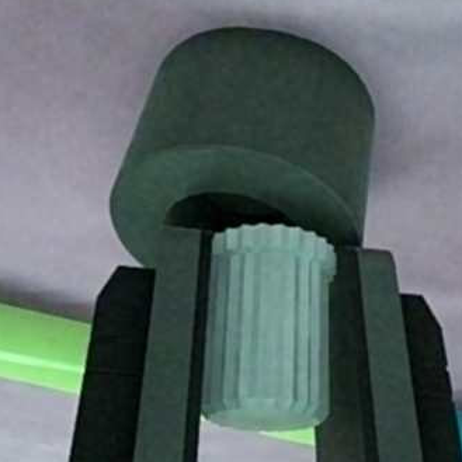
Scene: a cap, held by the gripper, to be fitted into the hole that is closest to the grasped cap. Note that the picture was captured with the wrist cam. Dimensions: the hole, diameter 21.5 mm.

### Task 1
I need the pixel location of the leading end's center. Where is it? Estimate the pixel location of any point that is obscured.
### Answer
(268, 254)
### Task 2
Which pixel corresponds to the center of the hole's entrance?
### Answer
(233, 240)
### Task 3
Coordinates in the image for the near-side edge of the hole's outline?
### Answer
(241, 194)
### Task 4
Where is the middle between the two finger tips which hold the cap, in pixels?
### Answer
(266, 315)
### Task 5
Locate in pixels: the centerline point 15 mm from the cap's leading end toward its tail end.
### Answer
(265, 357)
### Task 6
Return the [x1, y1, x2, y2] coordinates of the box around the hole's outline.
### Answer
[163, 191, 304, 281]
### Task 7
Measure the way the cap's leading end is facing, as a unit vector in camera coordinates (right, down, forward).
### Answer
[0.03, -0.92, 0.40]
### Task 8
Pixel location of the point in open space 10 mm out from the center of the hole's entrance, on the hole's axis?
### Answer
(220, 294)
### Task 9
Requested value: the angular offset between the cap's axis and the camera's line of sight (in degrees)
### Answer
65
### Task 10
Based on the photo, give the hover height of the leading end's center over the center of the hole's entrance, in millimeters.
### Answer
6
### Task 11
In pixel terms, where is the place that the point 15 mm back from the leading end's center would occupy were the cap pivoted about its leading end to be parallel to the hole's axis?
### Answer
(250, 348)
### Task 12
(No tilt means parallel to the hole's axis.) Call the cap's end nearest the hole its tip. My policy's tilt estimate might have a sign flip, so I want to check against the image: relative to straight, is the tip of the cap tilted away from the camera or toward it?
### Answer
The tip is tilted toward the camera.
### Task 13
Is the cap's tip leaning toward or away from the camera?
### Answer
It's leaning toward the camera.
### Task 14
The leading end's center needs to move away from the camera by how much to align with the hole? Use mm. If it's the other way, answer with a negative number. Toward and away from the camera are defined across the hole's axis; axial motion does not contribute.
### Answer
6
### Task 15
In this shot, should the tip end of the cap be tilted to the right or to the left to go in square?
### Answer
It should be tilted to the right.
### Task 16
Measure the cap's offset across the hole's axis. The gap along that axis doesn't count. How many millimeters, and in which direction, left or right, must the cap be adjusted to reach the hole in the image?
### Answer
5 mm, left
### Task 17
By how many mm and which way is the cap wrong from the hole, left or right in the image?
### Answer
5 mm right
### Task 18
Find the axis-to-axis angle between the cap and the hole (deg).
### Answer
13
